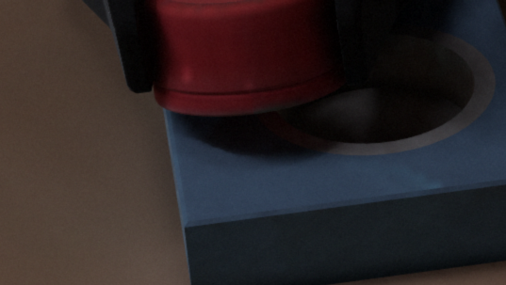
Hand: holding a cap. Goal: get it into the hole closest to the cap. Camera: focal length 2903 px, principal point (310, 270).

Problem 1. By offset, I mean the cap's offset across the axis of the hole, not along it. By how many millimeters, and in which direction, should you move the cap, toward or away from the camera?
5 mm away from the camera

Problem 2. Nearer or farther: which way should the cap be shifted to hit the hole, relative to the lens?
Farther

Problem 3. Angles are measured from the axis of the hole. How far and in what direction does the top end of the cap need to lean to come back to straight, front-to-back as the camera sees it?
15° toward the camera

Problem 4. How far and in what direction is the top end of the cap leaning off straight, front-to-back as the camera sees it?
15° away from the camera

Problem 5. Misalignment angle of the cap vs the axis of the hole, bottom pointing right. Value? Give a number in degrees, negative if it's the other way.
2

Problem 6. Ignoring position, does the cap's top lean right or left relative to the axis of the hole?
left
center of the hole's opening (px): (372, 87)
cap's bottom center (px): (252, 85)
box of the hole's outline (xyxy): [271, 34, 474, 143]
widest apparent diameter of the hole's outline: 204 px
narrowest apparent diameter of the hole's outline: 108 px
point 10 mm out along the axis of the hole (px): (369, 35)
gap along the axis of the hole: 6 mm
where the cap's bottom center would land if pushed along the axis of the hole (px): (255, 114)
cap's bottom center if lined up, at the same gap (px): (370, 58)
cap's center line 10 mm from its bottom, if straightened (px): (247, 33)
